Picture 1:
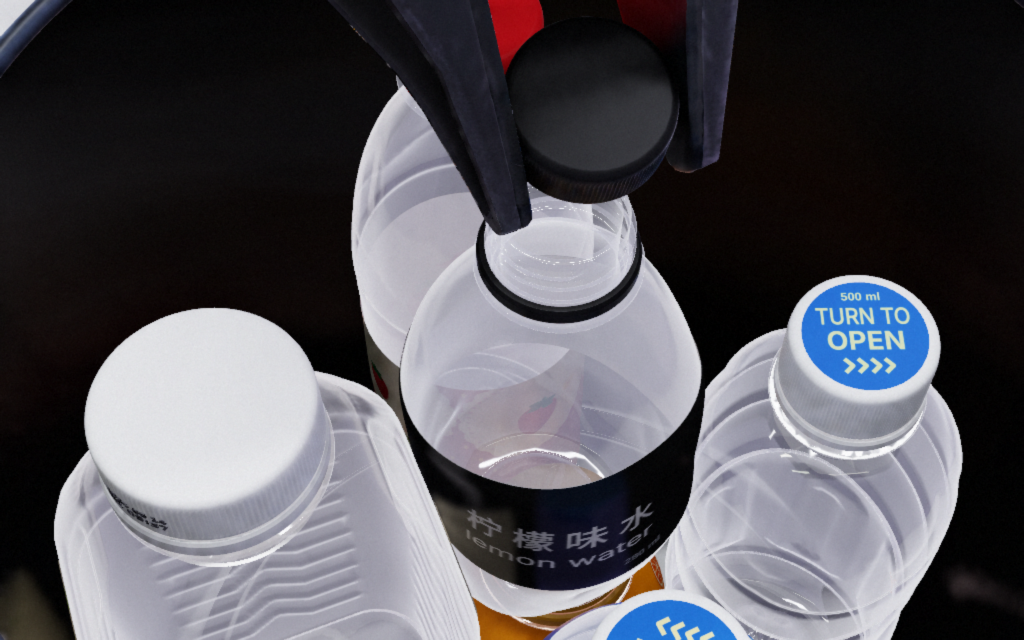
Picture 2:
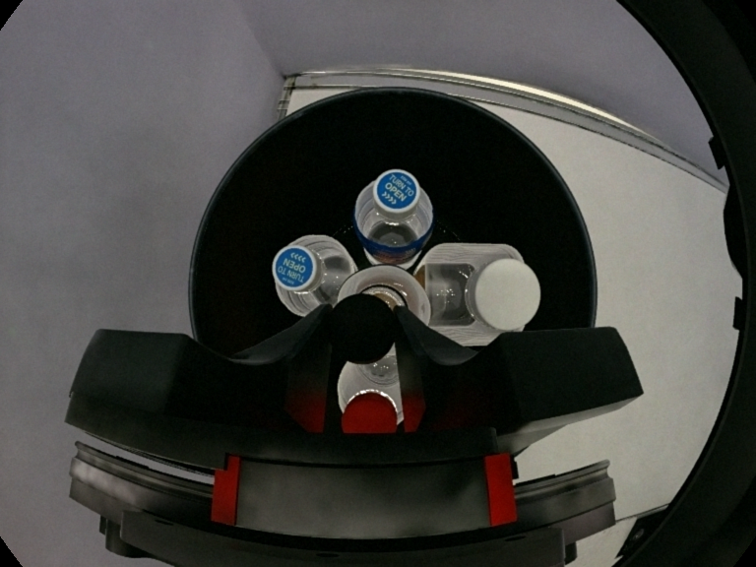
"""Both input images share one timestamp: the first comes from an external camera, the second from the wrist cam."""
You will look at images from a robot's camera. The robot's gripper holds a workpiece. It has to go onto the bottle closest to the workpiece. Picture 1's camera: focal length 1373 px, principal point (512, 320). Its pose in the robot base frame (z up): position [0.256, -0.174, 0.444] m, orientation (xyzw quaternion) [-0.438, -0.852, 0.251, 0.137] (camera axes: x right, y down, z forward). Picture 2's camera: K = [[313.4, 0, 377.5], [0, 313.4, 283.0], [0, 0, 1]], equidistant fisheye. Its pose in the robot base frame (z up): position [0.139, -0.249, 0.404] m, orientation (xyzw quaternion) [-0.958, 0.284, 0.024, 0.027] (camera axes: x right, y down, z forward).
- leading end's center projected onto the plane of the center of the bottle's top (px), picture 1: (579, 171)
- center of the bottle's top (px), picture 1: (562, 209)
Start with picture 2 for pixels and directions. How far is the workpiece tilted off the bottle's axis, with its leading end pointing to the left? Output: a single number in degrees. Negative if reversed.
4
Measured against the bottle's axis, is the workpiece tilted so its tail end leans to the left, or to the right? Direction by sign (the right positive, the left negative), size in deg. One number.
4
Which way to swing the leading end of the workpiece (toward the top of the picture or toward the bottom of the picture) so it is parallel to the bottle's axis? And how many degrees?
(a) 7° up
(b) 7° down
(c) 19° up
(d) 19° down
c
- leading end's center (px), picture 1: (584, 122)
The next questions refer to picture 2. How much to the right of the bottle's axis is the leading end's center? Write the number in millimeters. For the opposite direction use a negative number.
-6.4
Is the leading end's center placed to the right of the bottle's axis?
no
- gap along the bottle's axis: 13.4 mm
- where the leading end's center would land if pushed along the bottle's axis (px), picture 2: (365, 328)
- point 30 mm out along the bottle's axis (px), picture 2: (373, 319)
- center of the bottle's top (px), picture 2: (378, 314)
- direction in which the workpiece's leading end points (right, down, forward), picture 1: [-0.06, 0.24, 0.97]
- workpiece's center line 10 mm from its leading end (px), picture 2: (361, 326)
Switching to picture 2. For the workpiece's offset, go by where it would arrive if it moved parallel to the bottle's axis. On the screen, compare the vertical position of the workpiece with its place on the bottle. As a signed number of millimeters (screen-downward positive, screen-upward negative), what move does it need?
-6.8 mm
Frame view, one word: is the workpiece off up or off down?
down
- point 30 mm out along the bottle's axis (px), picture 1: (570, 93)
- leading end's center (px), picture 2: (362, 331)
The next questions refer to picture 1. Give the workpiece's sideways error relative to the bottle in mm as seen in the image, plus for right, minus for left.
+2.6 mm
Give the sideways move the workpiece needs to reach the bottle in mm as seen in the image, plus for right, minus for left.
-2.6 mm
